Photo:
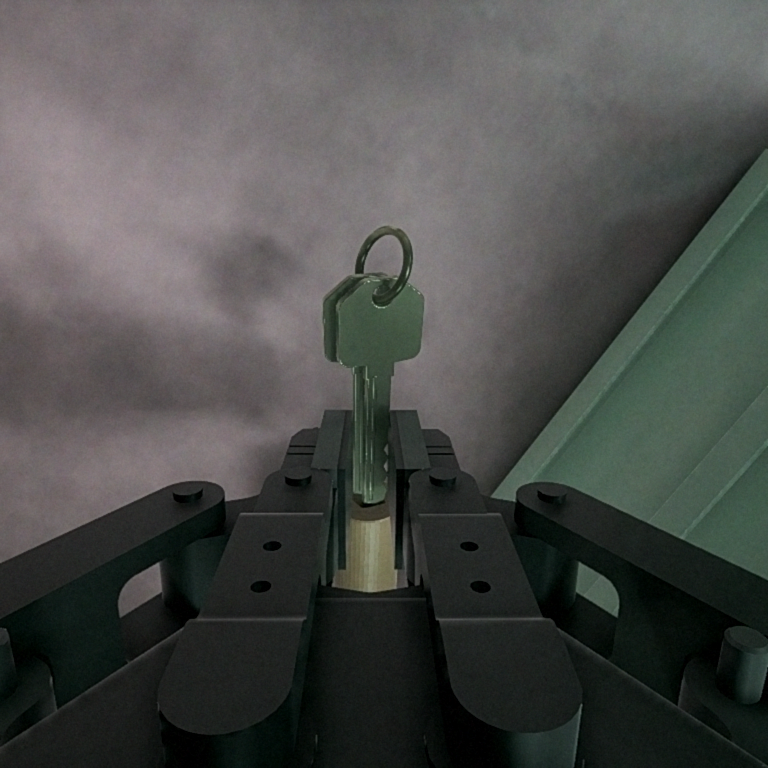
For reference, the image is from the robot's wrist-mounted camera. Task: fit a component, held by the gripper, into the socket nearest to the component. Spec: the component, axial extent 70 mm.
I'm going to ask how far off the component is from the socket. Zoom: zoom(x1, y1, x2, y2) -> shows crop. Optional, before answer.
zoom(260, 400, 440, 580)
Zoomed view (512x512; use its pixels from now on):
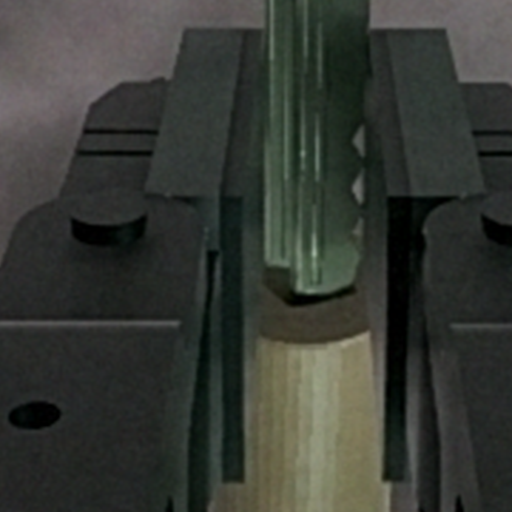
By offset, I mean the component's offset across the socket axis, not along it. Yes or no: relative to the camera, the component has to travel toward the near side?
No
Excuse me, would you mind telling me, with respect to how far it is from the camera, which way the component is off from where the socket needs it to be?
Too near the camera
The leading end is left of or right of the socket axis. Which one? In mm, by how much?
right, 0.3 mm
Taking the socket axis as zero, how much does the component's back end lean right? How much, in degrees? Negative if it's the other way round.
-1
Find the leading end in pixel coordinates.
(308, 277)
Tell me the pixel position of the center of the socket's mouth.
(304, 281)
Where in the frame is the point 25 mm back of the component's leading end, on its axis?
(313, 42)
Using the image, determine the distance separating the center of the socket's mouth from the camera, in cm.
18.3 cm
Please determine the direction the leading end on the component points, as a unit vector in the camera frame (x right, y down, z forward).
[-0.03, 0.88, 0.47]
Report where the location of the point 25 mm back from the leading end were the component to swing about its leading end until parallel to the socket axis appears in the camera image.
(317, 40)
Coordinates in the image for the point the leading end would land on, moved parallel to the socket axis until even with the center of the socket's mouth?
(306, 336)
